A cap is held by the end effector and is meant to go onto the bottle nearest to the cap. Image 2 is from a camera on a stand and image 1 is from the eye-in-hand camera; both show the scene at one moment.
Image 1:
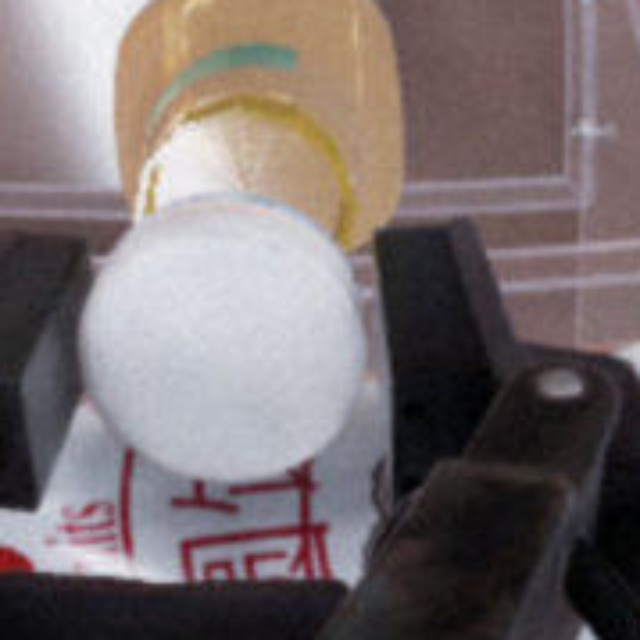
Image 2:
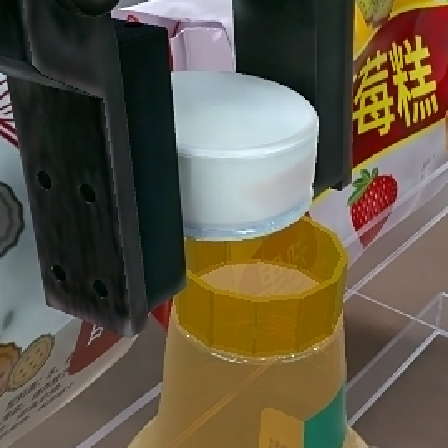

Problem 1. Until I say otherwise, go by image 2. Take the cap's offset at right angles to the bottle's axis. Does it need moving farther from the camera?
No.
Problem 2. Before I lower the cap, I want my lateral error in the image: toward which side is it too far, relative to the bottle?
The left.
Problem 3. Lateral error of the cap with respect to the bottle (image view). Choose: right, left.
Left
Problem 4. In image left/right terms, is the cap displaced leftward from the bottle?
Yes
